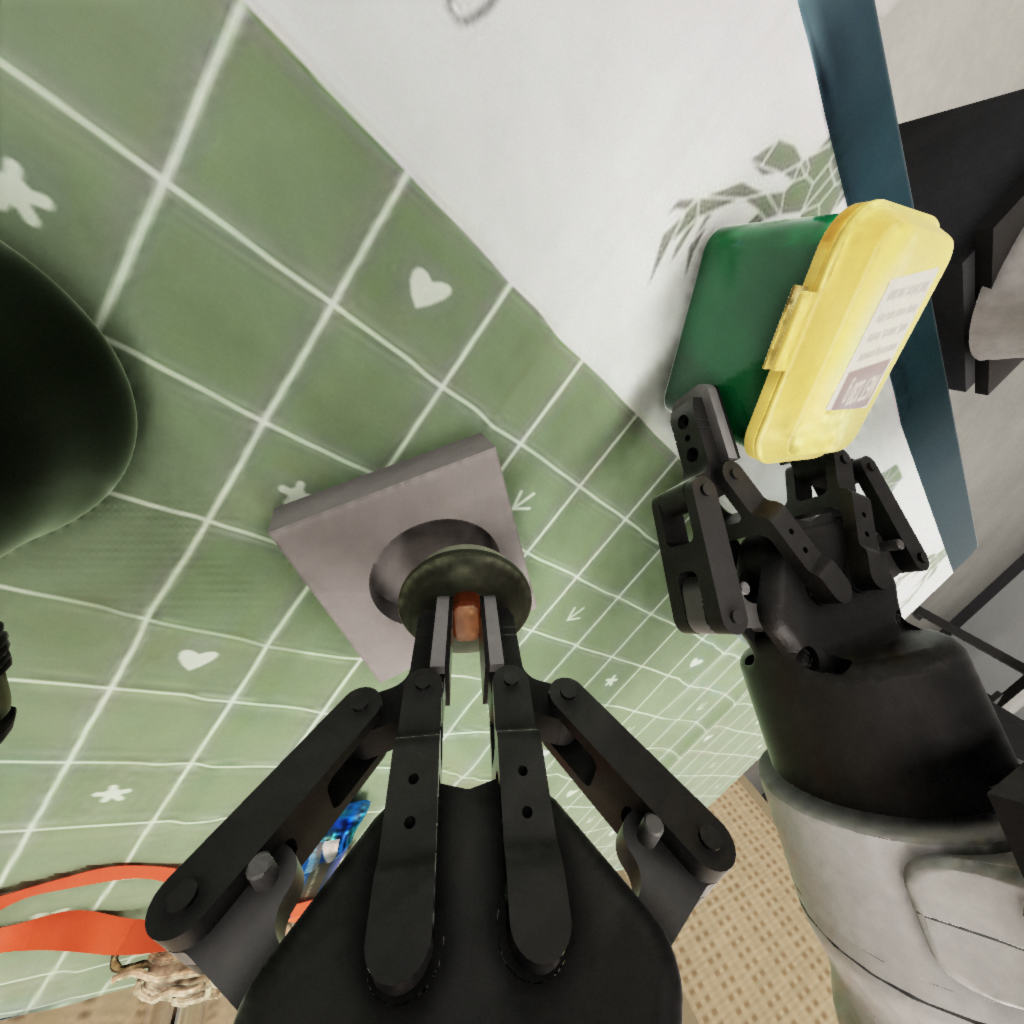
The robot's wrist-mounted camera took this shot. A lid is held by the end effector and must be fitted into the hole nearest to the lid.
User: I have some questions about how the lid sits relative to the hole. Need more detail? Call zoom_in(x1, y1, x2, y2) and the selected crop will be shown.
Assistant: zoom_in(270, 420, 610, 760)
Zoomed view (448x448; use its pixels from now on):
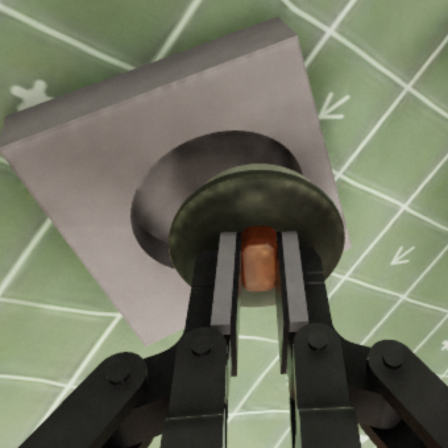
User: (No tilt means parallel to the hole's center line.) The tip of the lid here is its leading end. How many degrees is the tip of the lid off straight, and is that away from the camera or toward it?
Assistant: 5°, away from the camera
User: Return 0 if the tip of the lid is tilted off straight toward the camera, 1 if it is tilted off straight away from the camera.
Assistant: 1
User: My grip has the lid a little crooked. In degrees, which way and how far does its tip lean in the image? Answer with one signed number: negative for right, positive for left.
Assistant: -15°
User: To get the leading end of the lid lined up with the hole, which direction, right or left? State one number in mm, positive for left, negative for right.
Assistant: 9.8
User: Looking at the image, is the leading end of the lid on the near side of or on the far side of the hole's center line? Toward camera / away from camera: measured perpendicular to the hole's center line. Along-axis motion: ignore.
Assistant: far side
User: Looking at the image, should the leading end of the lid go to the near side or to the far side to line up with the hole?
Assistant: near side
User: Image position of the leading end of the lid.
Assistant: [258, 219]
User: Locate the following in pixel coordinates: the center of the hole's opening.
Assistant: [222, 206]
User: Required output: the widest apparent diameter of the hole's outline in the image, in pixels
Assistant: 179 px
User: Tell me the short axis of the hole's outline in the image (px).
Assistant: 134 px
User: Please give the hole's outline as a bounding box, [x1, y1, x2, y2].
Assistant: [130, 130, 304, 271]
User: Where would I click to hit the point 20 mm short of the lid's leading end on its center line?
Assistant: [258, 260]
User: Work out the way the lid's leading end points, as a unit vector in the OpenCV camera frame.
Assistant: [-0.11, -0.49, 0.87]
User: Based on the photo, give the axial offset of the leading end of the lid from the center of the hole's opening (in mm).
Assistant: 7.6 mm
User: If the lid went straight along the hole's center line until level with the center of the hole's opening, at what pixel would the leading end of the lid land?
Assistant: [252, 206]
